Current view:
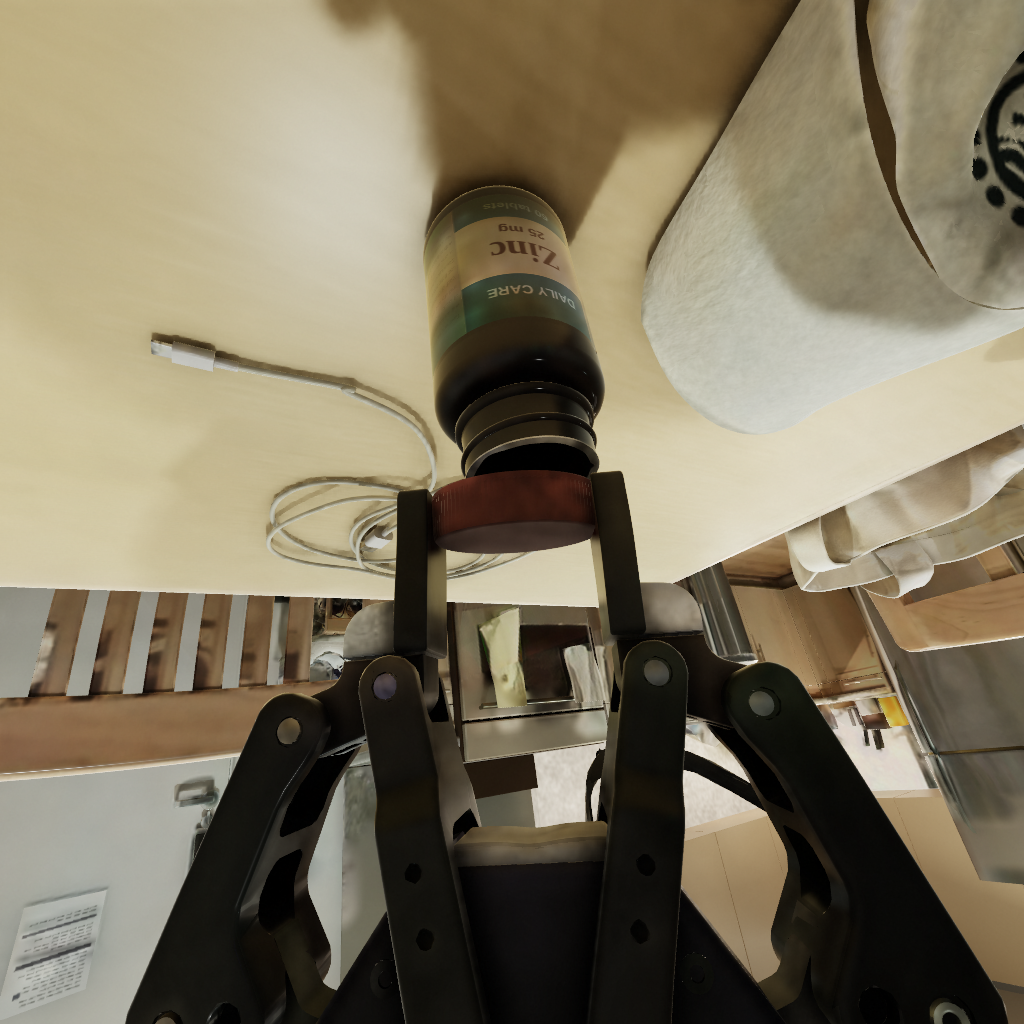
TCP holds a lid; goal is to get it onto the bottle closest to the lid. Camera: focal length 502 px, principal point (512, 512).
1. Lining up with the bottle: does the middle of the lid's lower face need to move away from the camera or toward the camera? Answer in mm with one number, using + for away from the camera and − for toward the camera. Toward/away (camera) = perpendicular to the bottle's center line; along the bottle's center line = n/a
2
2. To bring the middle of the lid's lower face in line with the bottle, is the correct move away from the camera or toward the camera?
away
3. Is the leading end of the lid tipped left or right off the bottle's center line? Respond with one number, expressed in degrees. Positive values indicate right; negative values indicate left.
4
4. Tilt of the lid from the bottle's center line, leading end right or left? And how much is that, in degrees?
4 deg right
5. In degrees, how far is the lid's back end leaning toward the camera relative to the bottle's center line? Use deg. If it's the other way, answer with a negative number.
-12
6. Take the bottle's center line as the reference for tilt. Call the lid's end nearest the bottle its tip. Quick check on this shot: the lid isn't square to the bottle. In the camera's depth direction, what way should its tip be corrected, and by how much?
Away from the camera, 12°
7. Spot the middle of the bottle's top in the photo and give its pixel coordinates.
(532, 477)
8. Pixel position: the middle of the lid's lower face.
(514, 496)
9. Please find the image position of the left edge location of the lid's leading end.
(433, 504)
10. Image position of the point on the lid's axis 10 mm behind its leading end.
(517, 536)
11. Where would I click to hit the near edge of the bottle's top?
(528, 439)
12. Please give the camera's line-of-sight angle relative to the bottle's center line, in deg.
60
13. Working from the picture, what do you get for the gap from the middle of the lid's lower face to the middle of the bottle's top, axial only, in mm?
6
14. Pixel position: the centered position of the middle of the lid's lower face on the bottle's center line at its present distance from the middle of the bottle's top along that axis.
(536, 497)
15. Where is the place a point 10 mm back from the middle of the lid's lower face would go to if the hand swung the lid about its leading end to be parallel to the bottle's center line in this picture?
(519, 533)
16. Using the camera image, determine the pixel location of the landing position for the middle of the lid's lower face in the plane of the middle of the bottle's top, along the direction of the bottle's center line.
(511, 476)
